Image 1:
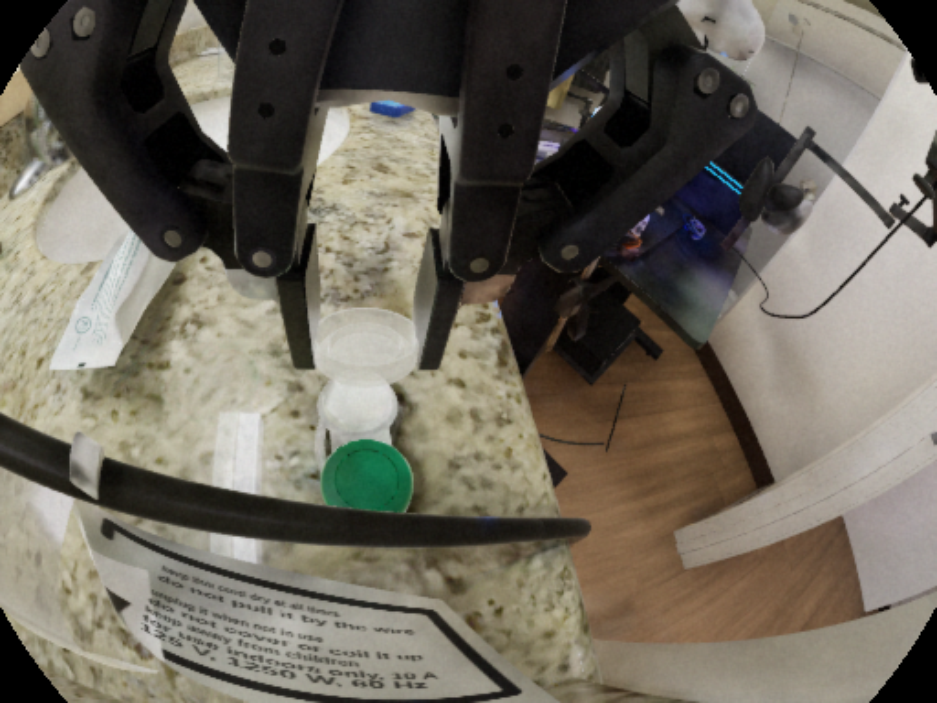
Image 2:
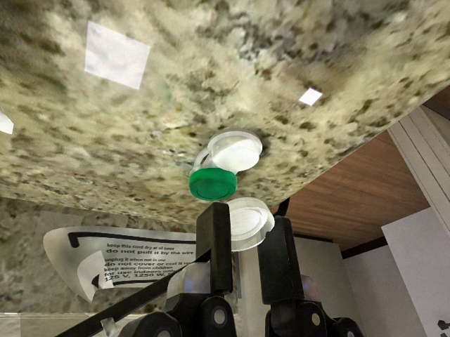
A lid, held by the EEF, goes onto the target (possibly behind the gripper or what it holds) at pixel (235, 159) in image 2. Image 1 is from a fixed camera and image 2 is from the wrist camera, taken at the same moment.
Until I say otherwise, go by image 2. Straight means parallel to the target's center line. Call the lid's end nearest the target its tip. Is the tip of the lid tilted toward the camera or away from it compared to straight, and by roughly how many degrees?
Away from the camera, 17°
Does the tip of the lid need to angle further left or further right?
Further right
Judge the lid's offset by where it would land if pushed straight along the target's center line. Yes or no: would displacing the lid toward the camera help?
Yes
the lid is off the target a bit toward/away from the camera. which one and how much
away, 5.6 mm
